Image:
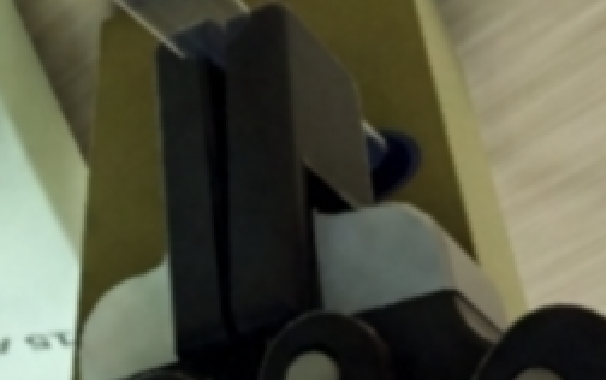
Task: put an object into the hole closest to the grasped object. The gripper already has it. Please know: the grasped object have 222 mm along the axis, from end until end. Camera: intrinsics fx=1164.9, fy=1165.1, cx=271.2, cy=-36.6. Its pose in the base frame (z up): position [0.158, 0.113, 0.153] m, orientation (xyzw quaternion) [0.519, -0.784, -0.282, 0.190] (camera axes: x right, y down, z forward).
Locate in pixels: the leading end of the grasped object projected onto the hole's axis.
[354, 157]
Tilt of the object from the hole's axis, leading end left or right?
Right
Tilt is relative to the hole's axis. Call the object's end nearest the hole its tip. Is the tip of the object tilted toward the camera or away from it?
away
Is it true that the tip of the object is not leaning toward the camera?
Yes
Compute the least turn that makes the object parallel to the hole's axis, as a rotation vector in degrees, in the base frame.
[0, 13, -6]
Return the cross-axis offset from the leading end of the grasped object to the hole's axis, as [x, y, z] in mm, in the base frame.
[0.0, -0.1, -0.1]
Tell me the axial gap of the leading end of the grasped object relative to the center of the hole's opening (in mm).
2
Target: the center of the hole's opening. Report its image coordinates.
[360, 168]
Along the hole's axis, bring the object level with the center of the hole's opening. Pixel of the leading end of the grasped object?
[359, 169]
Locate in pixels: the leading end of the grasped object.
[353, 158]
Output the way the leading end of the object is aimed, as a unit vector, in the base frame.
[-0.97, -0.11, -0.23]
